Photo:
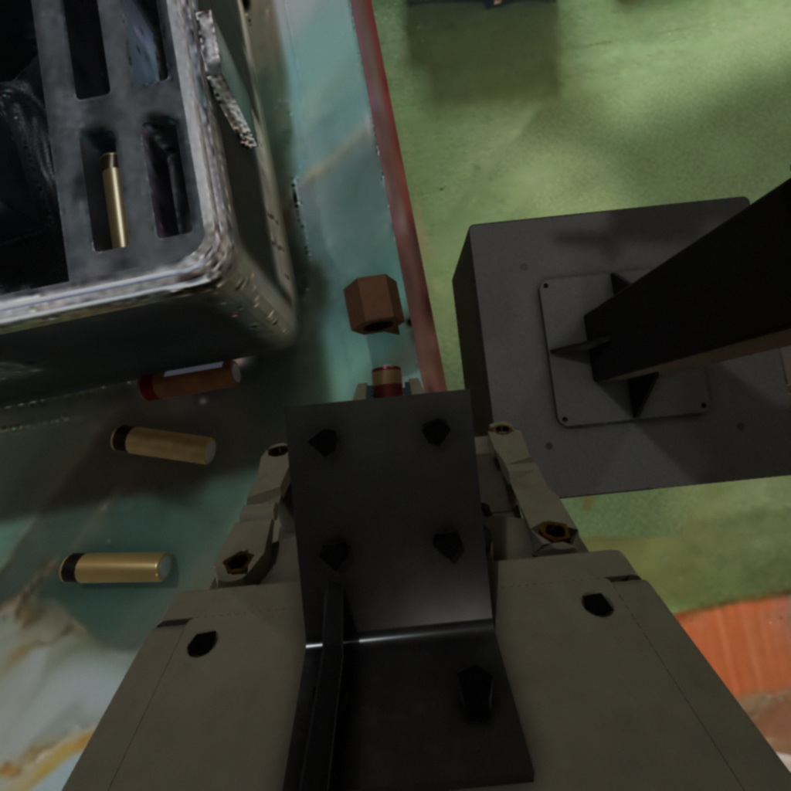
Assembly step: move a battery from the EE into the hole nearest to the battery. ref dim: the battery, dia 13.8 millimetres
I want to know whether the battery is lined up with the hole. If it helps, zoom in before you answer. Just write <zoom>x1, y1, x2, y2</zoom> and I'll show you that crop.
<zoom>310, 280, 450, 420</zoom>
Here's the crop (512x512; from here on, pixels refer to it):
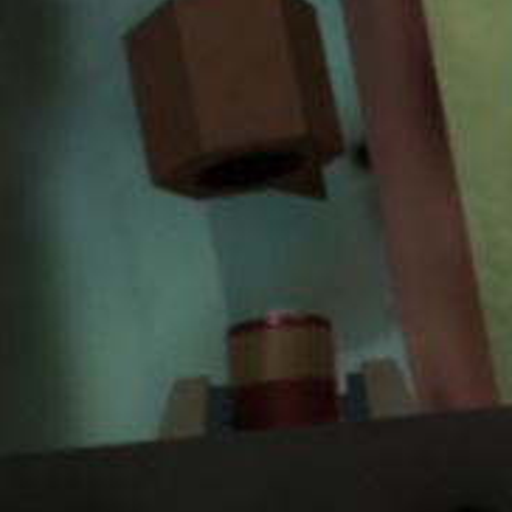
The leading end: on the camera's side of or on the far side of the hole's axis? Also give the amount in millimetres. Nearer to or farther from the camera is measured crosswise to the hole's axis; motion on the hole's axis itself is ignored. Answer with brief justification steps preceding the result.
Leading end at (277, 312), hole at (249, 170)
Gap along the axis ≈ 20.0 mm
Pushed straight in, it lands at (247, 163)
Its miss has a component of 6.8 px towards the camera
Scale that way ≈ 2.13 px/mm
Offset = 6.8 / 2.13 = 3.2 mm
Answer: 3.2 mm to the camera's side
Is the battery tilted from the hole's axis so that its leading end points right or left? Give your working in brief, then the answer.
Leading end at (277, 312)
10 mm back along its center line: (284, 389)
If it were straight, that would be at (292, 387)
The difference has a component of 8.0 px left
At about 7.8 px/mm, that's 8.0 / 7.8 = 1.0 mm
Its tail end leans asin(1.0 / 10) = 6° that way, so its leading end points right
Answer: Right
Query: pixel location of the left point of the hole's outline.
(194, 181)
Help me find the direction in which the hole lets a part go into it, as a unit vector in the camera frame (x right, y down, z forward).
[-0.20, -0.98, 0.10]
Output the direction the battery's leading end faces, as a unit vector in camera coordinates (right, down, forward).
[-0.09, -0.99, 0.09]
